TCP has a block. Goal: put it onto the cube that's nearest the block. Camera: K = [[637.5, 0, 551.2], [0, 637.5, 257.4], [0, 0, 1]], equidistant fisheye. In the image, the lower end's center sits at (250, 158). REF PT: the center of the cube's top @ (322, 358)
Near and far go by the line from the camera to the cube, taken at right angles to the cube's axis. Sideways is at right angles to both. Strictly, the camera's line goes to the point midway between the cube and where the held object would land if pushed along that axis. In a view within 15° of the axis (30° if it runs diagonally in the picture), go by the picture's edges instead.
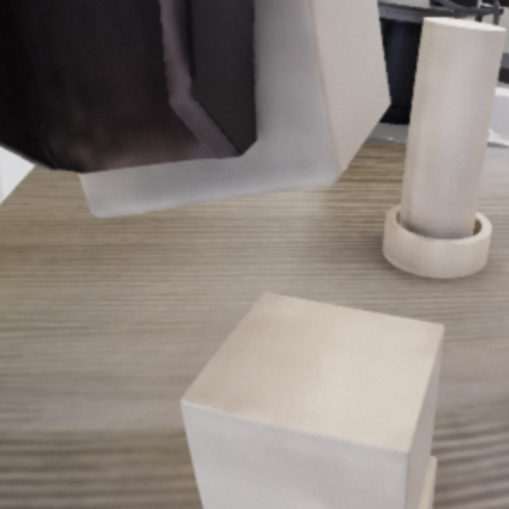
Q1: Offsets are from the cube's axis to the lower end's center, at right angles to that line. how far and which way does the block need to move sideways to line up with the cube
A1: 9.5 mm right
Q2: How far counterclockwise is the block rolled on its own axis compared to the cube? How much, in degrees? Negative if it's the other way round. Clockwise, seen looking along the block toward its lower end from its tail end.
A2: 3.7
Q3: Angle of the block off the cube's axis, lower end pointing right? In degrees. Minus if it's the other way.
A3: 15.1
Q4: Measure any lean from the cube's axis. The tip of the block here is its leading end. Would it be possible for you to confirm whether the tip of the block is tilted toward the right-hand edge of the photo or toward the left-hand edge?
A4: It is tilted toward the right-hand edge.
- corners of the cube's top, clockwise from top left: (262, 288), (446, 322), (412, 452), (176, 398)
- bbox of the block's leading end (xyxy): [87, 108, 393, 224]
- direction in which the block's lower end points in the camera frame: [0.08, 0.88, 0.47]
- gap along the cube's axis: 27.4 mm
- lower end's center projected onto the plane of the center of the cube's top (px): (255, 349)
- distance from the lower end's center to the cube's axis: 9.7 mm
